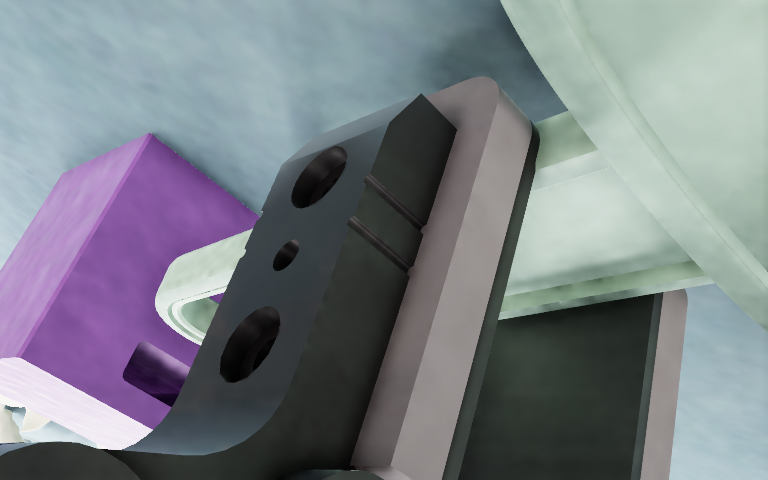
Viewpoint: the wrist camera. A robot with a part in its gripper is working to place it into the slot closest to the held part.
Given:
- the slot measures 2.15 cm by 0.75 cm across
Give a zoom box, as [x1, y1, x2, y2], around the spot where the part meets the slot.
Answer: [0, 80, 400, 480]
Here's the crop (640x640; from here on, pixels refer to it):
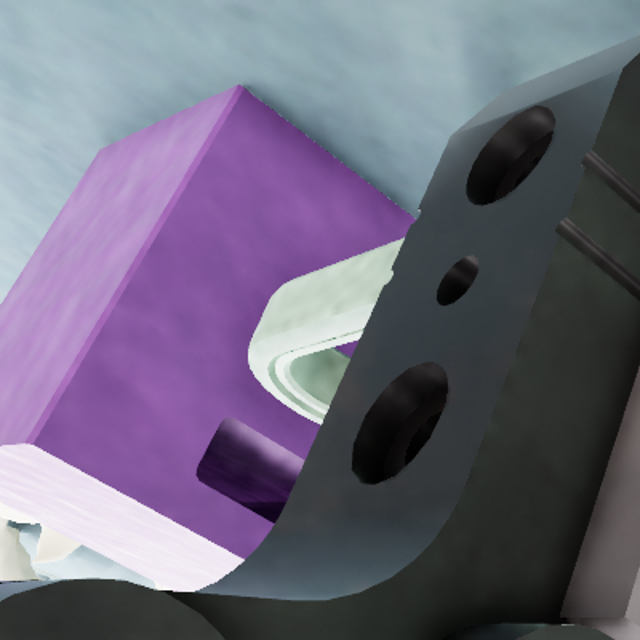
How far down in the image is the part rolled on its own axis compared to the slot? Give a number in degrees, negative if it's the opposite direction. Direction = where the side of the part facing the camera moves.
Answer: +1
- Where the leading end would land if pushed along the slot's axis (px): (224, 390)
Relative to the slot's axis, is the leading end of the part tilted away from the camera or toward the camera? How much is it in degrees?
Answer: Toward, 4°
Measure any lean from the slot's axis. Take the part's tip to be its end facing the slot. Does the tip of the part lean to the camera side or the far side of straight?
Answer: It leans to the camera side, by 4°.
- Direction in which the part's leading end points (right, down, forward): [-0.71, 0.21, 0.67]
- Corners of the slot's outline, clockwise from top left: (225, 412), (380, 506), (352, 568), (191, 476)
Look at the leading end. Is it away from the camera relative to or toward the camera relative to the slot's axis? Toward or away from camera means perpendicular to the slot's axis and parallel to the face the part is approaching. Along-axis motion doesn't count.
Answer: Toward
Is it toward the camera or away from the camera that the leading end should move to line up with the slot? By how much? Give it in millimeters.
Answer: Away, 7.4 mm
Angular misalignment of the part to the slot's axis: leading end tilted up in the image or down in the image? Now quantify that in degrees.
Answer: Down, 5°
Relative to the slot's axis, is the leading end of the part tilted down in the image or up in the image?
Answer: Down
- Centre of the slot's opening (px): (291, 492)
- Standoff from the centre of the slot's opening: 16.3 mm
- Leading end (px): (303, 381)
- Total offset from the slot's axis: 13.3 mm
